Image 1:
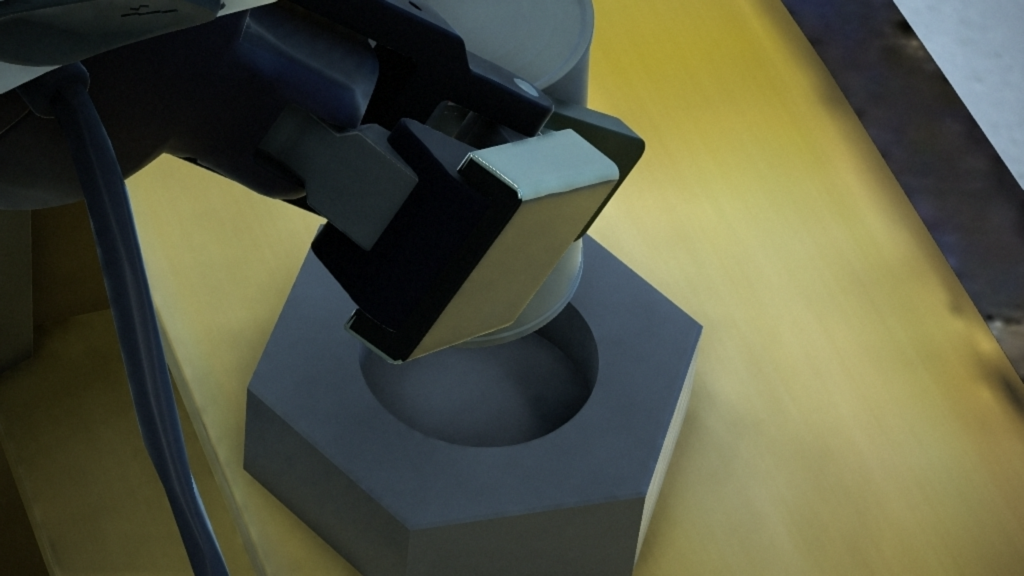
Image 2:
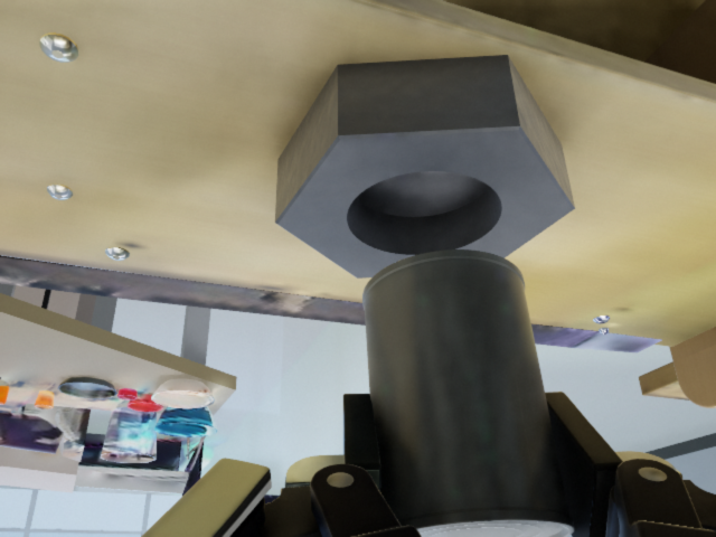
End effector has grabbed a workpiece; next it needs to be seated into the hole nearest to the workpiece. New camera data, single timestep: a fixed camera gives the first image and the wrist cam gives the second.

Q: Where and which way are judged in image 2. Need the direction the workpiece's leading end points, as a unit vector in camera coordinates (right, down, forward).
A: [-0.04, -0.85, 0.52]
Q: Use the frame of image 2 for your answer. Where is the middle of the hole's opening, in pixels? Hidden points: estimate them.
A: (423, 217)
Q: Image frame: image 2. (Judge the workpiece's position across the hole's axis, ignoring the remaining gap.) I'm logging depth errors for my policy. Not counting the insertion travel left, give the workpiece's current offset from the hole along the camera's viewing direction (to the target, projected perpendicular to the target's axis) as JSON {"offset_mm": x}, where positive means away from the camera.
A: {"offset_mm": -3}
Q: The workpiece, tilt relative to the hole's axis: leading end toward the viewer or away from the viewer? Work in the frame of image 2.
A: away
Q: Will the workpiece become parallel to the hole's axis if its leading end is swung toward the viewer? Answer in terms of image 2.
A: yes
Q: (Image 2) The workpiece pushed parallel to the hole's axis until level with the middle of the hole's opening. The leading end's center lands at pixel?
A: (435, 210)
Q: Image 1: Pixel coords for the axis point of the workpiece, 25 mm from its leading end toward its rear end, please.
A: (465, 162)
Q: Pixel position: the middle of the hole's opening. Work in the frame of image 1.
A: (478, 354)
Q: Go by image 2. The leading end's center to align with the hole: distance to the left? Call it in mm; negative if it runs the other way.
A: 3
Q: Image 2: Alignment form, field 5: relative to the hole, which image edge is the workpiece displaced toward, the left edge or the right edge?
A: Right edge
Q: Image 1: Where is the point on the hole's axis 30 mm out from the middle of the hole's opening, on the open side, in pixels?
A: (491, 244)
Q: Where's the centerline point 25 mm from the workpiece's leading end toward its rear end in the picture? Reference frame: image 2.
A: (453, 381)
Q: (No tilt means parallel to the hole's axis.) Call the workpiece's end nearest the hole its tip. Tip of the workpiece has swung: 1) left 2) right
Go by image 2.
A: 1
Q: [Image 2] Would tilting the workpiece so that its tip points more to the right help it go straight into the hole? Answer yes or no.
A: yes
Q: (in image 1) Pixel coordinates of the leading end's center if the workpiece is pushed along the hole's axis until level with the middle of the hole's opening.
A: (453, 354)
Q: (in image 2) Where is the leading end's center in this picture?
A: (442, 293)
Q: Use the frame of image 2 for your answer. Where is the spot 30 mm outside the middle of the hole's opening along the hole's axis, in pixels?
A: (431, 311)
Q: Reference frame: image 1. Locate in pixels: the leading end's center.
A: (464, 257)
